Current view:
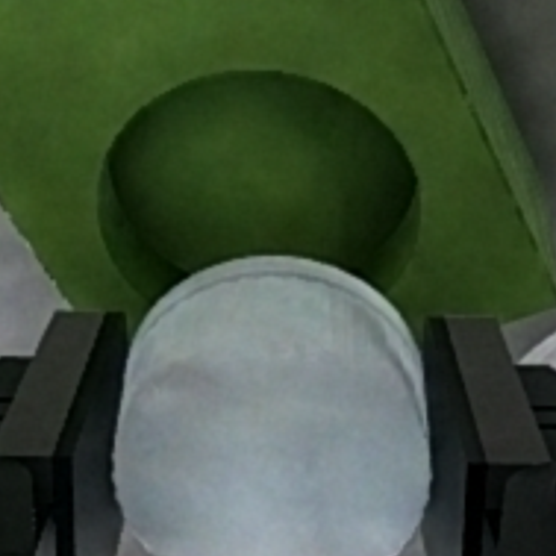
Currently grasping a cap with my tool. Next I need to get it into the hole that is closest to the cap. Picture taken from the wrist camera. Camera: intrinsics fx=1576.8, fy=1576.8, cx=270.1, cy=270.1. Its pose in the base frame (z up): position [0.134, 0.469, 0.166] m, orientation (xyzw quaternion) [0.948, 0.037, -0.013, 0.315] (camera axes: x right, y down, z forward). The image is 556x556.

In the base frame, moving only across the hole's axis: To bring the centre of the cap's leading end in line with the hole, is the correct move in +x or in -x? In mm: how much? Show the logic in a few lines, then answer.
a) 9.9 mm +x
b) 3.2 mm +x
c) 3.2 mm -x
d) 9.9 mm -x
Move right ≈ -3.2 mm, along [1.00, 0.00, 0.00]
Move away from the camera ≈ -6.8 mm, along [0.00, -1.00, 0.00]
x: -3.2 × 1.0 + -6.8 × 0.0 = -3.2 mm
=> c
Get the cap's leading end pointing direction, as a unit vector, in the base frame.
[-0.01, -0.14, -0.99]
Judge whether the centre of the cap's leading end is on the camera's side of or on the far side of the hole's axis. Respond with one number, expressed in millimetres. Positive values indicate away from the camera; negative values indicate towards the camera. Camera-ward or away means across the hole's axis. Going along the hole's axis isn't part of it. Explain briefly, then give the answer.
Leading end at (274, 389), hole at (257, 214)
Gap along the axis ≈ 21.0 mm
Pushed straight in, it lands at (282, 266)
Its miss has a component of 49.6 px away from the camera
Scale that way ≈ 7.31 px/mm
Offset = 49.6 / 7.31 = 6.8 mm
=> 6.8
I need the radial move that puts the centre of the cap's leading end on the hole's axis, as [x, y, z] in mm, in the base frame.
[-3.2, 6.8, 0.0]
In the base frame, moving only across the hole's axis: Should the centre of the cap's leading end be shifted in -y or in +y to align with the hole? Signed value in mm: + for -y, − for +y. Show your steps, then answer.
Move right ≈ -3.2 mm, along [1.00, 0.00, 0.00]
Move away from the camera ≈ -6.8 mm, along [0.00, -1.00, 0.00]
y: -3.2 × 0.0 + -6.8 × -1.0 = 6.8 mm
=> -6.8
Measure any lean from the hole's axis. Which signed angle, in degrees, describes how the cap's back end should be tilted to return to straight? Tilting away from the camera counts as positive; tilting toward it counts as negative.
+8°
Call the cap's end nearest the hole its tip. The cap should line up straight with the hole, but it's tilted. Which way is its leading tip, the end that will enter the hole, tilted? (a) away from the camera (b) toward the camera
a
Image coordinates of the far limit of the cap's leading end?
(263, 510)
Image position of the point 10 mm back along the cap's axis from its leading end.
(271, 445)
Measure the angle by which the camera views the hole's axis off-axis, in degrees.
35
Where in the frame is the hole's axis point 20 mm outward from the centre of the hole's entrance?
(246, 328)
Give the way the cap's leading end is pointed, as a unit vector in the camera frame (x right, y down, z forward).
[0.03, -0.48, 0.88]
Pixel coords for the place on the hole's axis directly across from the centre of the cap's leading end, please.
(246, 334)
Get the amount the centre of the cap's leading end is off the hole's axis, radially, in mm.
7.5
